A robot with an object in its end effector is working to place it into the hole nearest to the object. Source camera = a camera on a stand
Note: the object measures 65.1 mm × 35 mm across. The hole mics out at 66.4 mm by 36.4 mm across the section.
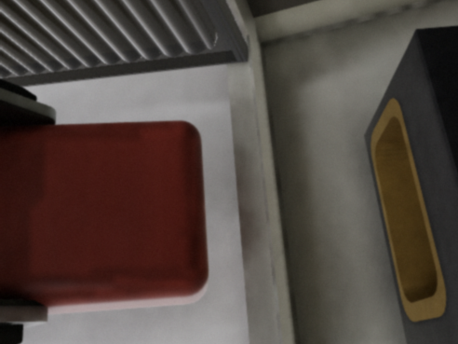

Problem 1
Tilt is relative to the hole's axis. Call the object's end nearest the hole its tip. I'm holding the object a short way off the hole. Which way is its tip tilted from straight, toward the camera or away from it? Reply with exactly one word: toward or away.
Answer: away
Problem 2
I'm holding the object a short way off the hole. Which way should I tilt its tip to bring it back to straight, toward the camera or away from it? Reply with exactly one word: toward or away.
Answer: toward
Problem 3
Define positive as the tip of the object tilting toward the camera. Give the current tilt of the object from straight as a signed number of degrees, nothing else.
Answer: -6
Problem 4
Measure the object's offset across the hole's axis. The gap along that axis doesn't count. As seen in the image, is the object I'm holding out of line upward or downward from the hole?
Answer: upward
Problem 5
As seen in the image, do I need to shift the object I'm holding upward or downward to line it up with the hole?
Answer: downward
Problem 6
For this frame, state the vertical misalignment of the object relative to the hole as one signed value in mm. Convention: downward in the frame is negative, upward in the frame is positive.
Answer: +5 mm
